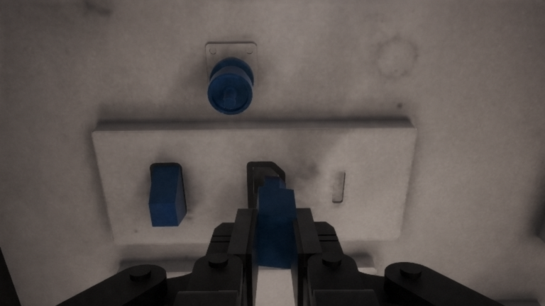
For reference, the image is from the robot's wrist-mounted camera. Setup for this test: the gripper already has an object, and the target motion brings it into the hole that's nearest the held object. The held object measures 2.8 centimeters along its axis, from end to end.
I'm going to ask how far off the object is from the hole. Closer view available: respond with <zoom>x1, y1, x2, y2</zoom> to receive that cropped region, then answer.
<zoom>200, 130, 330, 260</zoom>
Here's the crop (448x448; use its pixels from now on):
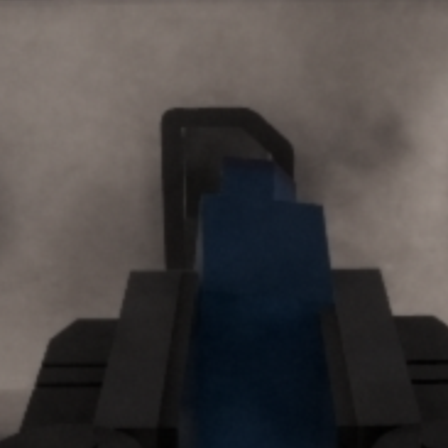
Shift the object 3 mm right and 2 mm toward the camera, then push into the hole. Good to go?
Not yet. That move goes the wrong way. Move the object 3 mm left and 2 mm toward the camera. Then guide it straight in.
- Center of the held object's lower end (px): (252, 228)
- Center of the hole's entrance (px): (228, 201)
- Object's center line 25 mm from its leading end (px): (255, 370)
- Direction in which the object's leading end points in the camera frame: [-0.01, -0.46, 0.89]
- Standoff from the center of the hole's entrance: 3 mm
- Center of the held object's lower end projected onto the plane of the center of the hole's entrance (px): (252, 215)
